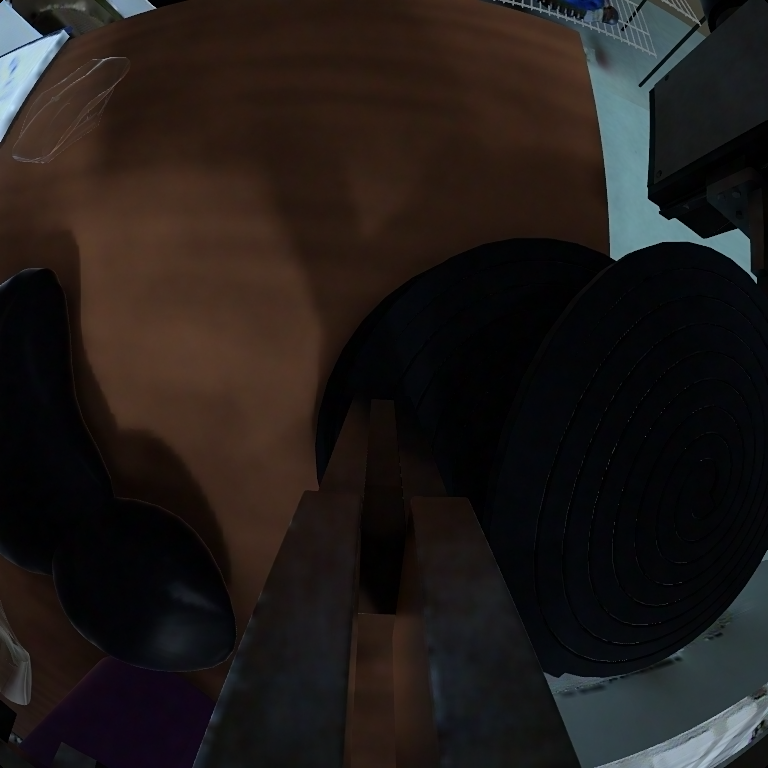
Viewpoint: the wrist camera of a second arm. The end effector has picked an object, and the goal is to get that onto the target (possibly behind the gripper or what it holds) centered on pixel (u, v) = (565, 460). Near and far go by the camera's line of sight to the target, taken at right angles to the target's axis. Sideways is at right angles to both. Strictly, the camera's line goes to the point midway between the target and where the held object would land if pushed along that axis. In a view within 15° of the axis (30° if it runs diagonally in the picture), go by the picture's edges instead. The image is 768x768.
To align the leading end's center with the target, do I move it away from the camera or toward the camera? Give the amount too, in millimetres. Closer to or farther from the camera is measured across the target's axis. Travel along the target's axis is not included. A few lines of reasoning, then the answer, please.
Leading end at [695, 485], target at [565, 460]
Gap along the axis ≈ 20.5 mm
Pushed straight on, it lands at [648, 468]
Its miss has a component of 79.8 px away from the camera
Scale that way ≈ 2.64 px/mm
Offset = 79.8 / 2.64 = 30.2 mm
Answer: toward, 30.2 mm
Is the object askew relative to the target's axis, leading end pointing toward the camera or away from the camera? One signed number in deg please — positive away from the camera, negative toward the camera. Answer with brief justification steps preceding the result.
Leading end at [695, 485]
10 mm back along its center line: [722, 496]
If it were straight, that would be at [722, 495]
The difference has a component of 0.5 px away from the camera
At about 2.04 px/mm, that's 0.5 / 2.04 = 0.2 mm
Its rear end leans asin(0.2 / 10) = 1° that way, so its leading end points toward the camera
Answer: -1
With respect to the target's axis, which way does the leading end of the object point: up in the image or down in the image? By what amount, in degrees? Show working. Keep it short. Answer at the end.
Leading end at [695, 485]
10 mm back along its center line: [722, 496]
If it were straight, that would be at [722, 495]
The difference has a component of 1.0 px down in the image
At about 4.32 px/mm, that's 1.0 / 4.32 = 0.2 mm
Its rear end leans asin(0.2 / 10) = 1° that way, so its leading end points up in the image
Answer: up, 1°
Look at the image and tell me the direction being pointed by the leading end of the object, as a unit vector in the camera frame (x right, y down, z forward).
[-0.04, -0.06, 1.00]
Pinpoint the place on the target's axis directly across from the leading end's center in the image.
[608, 481]
